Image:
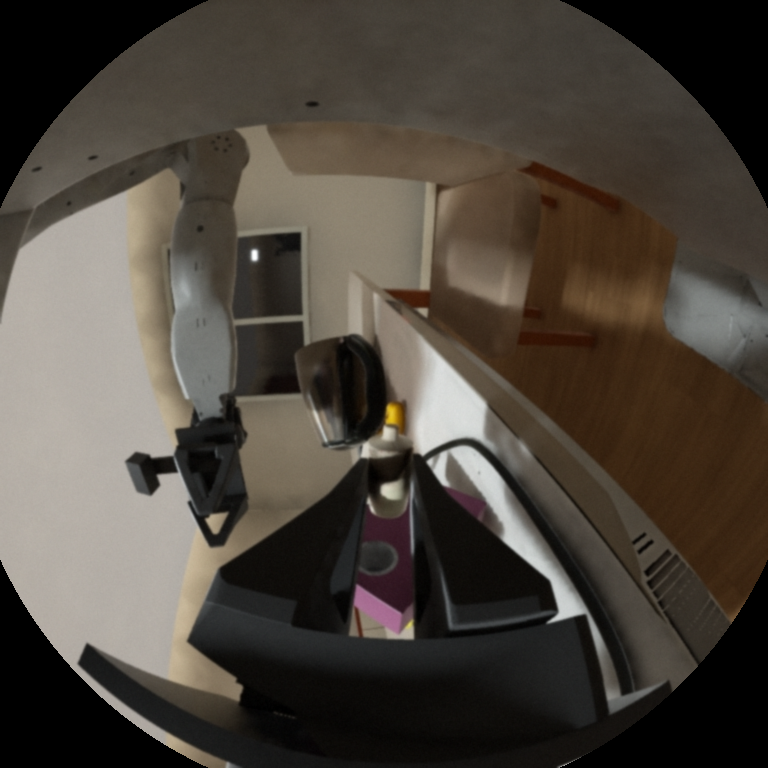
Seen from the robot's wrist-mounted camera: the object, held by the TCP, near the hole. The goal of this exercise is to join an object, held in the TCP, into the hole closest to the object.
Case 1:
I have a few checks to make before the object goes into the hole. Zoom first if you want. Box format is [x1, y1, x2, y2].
[280, 400, 510, 630]
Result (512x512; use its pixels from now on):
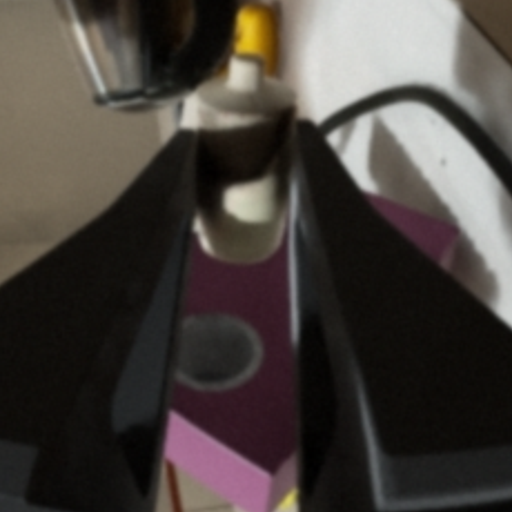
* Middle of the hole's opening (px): (211, 350)
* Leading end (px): (239, 240)
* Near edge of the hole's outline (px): (210, 383)
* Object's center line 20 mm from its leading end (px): (244, 153)
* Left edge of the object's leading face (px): (198, 239)
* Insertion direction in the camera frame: [-0.01, 0.94, 0.33]
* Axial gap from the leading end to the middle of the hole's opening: 37 mm
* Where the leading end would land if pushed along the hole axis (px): (236, 351)
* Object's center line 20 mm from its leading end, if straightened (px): (242, 160)
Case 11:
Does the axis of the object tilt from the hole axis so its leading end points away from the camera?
No
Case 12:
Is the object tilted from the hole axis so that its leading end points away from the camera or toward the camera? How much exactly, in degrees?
Toward, 7°
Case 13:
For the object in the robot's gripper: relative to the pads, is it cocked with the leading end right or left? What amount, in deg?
Left, 1°
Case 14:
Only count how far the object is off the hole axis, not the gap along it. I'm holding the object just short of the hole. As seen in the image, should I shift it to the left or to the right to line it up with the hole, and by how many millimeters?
To the left, 6 mm
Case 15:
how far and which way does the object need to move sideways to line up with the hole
6 mm left
